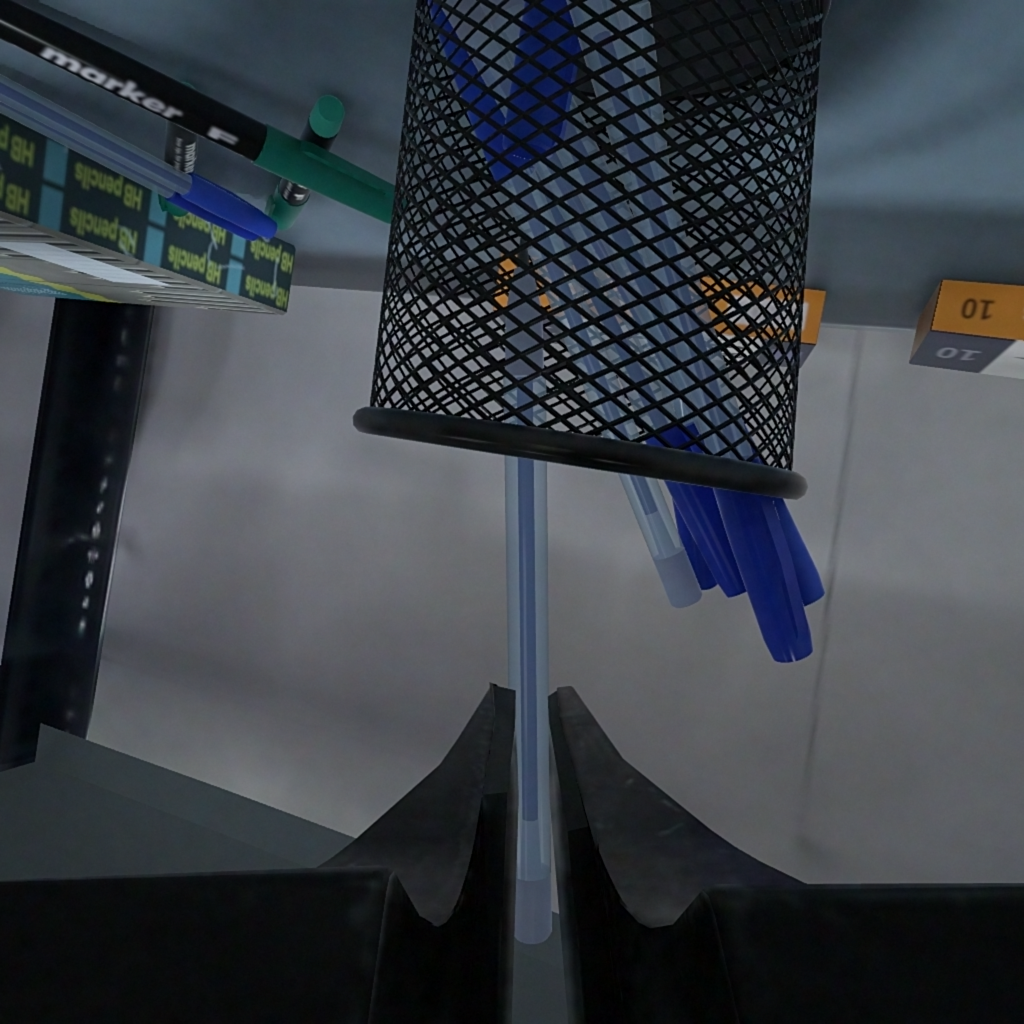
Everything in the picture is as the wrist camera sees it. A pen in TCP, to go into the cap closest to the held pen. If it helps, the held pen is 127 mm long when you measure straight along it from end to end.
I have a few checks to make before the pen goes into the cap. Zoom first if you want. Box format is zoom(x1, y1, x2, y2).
zoom(480, 90, 650, 260)
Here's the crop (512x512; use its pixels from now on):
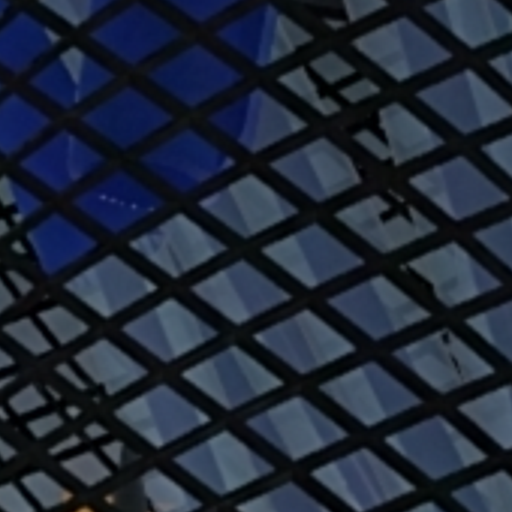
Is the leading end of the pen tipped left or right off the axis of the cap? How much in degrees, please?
left, 10°
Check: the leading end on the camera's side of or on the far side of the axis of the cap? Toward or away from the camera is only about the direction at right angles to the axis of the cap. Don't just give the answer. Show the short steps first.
Leading end at (129, 434), cap at (143, 183)
Gap along the axis ≈ 15.9 mm
Pushed straight in, it lands at (171, 155)
Its miss has a component of 32.2 px towards the camera
Scale that way ≈ 6.44 px/mm
Offset = 32.2 / 6.44 = 5.0 mm
=> camera's side
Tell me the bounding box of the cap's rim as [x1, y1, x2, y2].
[81, 157, 204, 208]
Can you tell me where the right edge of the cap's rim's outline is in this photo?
(206, 194)
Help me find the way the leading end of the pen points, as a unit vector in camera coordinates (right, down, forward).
[-0.01, -1.00, -0.06]
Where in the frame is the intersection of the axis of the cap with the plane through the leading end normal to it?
(102, 452)
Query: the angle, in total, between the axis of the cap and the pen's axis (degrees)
10°
